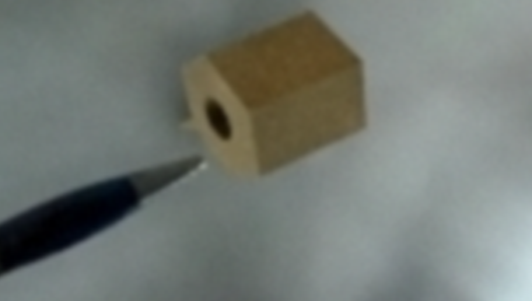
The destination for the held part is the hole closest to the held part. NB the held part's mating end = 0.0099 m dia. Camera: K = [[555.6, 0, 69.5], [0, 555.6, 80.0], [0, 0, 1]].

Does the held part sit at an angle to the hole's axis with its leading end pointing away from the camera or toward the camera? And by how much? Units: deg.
Away, 2°
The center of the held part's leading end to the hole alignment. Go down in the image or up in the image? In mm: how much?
Up, 7.6 mm
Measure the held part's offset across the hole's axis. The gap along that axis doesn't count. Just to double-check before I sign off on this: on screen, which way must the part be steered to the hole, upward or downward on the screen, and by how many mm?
Upward, 7.6 mm
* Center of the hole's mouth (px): (217, 118)
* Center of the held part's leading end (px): (202, 160)
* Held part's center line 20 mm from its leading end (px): (126, 192)
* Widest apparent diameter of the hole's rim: 48 px
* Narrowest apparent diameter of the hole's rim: 18 px
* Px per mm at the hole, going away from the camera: 1.6
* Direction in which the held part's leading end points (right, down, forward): [0.92, -0.34, 0.20]
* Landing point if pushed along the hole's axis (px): (228, 149)
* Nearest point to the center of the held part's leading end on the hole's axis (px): (191, 129)
